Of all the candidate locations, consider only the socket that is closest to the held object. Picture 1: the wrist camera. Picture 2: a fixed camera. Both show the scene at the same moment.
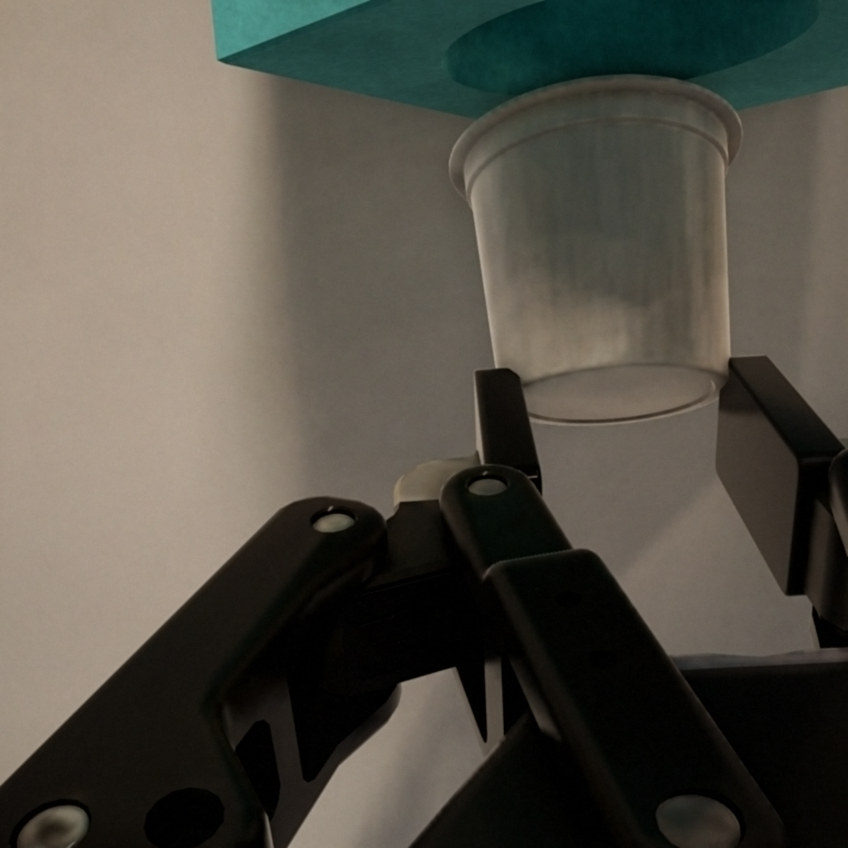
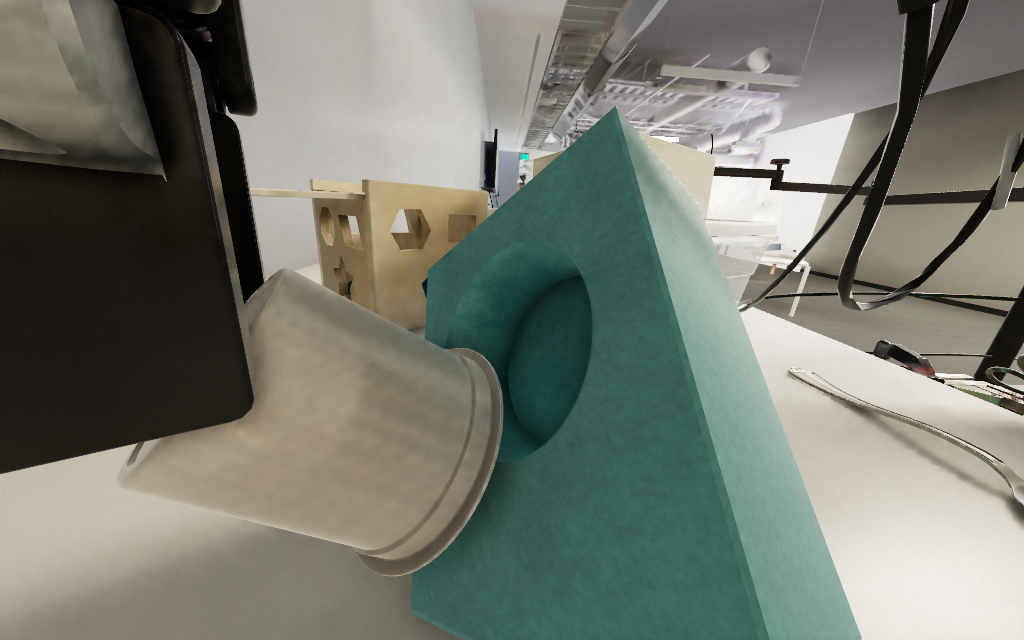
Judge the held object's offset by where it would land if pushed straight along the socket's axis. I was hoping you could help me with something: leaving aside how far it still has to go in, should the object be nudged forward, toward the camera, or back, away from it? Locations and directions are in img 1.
forward
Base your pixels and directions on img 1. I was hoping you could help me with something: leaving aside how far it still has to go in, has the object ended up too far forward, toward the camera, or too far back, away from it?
back
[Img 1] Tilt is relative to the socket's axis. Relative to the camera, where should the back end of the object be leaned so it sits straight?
Away from the camera
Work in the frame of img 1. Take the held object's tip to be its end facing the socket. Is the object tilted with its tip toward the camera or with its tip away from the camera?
It's tilted 18° with its tip away from the camera.
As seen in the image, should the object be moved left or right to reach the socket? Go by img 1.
Right
